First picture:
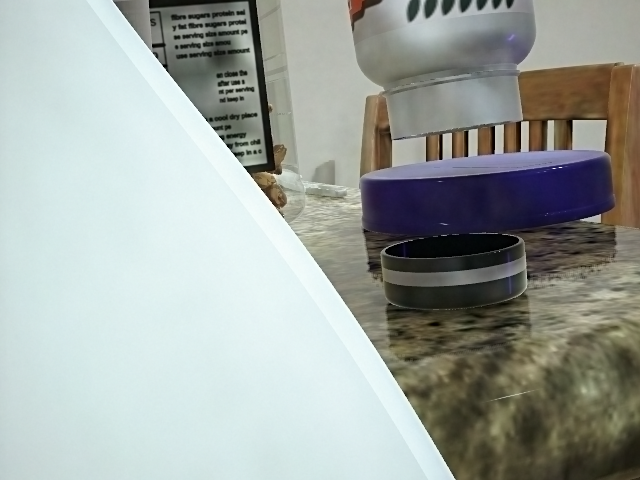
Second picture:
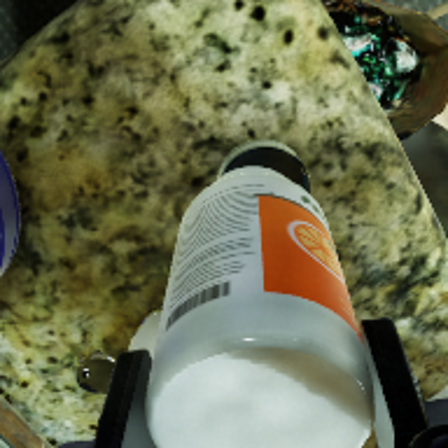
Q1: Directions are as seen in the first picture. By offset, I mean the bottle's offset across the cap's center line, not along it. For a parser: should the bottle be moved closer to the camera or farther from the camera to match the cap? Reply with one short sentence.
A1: It should be moved closer to the camera.
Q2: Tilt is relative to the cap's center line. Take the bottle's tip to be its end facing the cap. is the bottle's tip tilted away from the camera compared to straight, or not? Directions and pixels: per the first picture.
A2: no
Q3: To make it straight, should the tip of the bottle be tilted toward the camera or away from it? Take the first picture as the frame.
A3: The tip should be tilted 4° away from the camera.
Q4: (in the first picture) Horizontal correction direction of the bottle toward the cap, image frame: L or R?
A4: L
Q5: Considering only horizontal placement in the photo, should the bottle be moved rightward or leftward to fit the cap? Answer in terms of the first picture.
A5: It should be moved leftward.
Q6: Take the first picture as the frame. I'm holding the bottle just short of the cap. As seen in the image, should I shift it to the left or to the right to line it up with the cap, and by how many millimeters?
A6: To the left, 4 mm
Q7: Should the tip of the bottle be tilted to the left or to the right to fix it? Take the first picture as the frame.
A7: The tip should be tilted to the left.
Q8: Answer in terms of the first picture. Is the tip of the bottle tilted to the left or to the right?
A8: The tip is tilted to the right.
